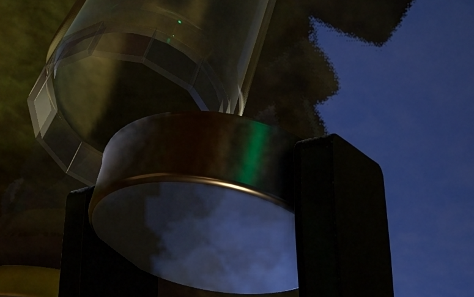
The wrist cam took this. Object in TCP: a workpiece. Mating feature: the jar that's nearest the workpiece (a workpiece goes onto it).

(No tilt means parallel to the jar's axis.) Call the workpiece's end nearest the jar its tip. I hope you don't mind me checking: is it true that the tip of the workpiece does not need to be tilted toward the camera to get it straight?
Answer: Yes
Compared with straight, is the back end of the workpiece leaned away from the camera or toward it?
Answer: Away from the camera
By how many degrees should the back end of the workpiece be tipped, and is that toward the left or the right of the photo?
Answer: 5°, toward the left.
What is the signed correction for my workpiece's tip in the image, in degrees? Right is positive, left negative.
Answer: 5°
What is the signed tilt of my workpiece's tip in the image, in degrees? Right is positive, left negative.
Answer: -5°
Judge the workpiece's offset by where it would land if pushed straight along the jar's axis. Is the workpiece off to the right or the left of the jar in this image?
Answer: The right
